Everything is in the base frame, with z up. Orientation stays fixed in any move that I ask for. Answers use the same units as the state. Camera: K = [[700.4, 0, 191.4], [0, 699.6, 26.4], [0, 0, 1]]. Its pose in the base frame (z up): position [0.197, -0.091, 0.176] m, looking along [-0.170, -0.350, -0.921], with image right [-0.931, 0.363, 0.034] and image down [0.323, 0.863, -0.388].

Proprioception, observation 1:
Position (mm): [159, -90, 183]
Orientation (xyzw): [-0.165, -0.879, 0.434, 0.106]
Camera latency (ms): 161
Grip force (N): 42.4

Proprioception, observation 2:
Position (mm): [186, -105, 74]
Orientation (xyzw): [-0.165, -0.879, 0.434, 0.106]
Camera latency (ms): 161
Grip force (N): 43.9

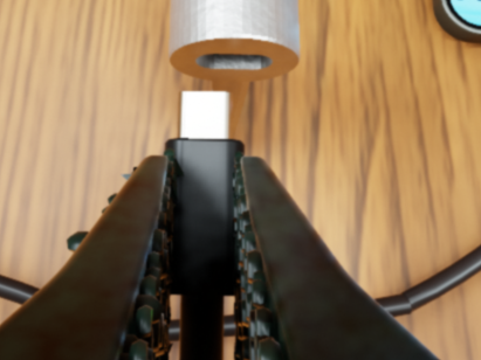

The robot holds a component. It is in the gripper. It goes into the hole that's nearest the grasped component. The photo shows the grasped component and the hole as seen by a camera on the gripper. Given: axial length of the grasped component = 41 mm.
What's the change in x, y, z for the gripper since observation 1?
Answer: [27, -15, -109]

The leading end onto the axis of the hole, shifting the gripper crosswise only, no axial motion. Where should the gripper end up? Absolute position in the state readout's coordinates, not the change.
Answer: [181, -103, 67]

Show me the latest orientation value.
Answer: [-0.165, -0.879, 0.434, 0.106]

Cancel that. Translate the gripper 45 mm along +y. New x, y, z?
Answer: [186, -60, 74]
